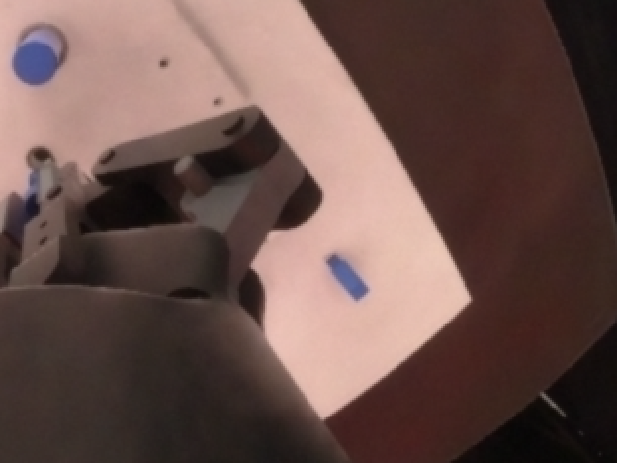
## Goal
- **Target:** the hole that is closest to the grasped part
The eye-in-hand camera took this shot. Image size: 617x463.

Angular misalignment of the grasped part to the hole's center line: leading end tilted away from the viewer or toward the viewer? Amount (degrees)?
Can't tell exactly from this view: probably between 25° toward and 50° away. I'd look again from closer, or from another side.

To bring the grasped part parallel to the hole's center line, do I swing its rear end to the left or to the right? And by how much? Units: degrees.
Hard to tell from this view: somewhere between 30° left and 45° right. I'd look again from closer, or from another side.

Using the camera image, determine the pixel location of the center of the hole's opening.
(40, 159)

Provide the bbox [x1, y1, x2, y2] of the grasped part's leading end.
[28, 169, 49, 188]

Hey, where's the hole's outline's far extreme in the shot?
(39, 169)

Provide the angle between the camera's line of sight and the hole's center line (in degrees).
20

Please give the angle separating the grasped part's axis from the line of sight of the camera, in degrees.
21

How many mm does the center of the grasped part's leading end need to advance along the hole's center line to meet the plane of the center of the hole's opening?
Can't tell exactly from this far: roughly 3 to 28 mm. A closer look would help.

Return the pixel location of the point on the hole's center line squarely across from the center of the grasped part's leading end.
(36, 179)

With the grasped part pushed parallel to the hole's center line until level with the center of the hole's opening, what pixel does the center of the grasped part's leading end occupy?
(42, 159)

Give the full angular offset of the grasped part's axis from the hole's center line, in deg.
6
